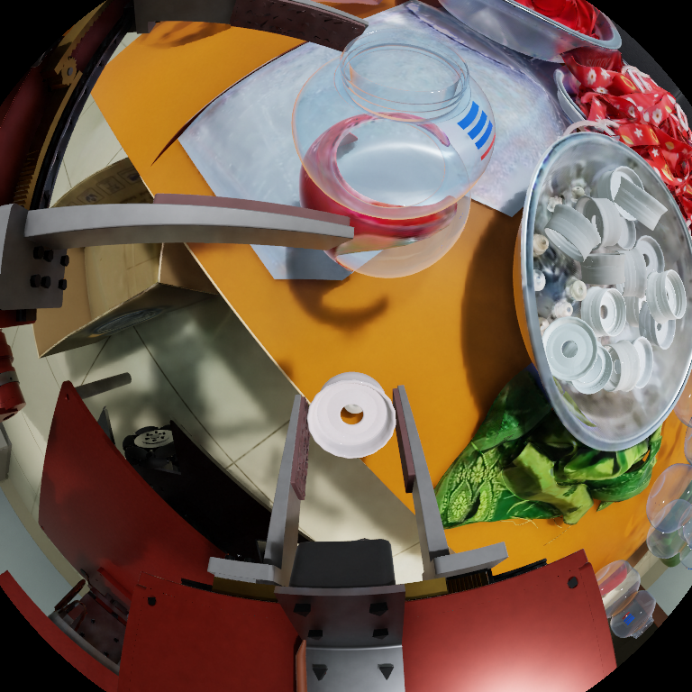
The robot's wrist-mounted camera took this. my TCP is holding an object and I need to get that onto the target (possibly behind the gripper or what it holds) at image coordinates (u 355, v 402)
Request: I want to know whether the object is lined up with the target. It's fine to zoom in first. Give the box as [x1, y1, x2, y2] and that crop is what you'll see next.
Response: [300, 350, 400, 450]
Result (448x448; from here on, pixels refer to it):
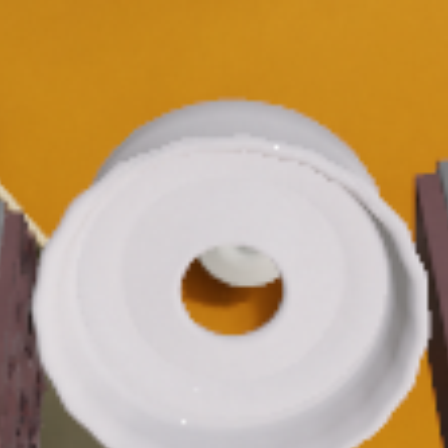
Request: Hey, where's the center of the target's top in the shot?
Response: (246, 237)
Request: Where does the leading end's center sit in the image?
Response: (232, 246)
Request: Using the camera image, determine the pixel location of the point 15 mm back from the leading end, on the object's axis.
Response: (231, 295)
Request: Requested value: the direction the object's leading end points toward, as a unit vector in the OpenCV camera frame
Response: [0.03, -0.21, 0.98]
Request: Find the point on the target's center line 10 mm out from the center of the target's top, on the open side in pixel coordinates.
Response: (244, 258)
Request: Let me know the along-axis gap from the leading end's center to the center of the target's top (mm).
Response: 26.7
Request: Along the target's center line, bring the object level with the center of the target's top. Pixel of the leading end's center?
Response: (238, 193)
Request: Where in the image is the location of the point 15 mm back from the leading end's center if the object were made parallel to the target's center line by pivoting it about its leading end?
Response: (228, 283)
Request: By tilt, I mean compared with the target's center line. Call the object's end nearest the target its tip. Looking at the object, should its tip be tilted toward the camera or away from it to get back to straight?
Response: away
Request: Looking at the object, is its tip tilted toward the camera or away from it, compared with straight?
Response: toward
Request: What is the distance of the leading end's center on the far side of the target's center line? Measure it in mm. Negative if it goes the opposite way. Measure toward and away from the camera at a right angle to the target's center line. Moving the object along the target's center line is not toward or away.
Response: -7.1
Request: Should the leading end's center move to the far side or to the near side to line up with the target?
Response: Far side
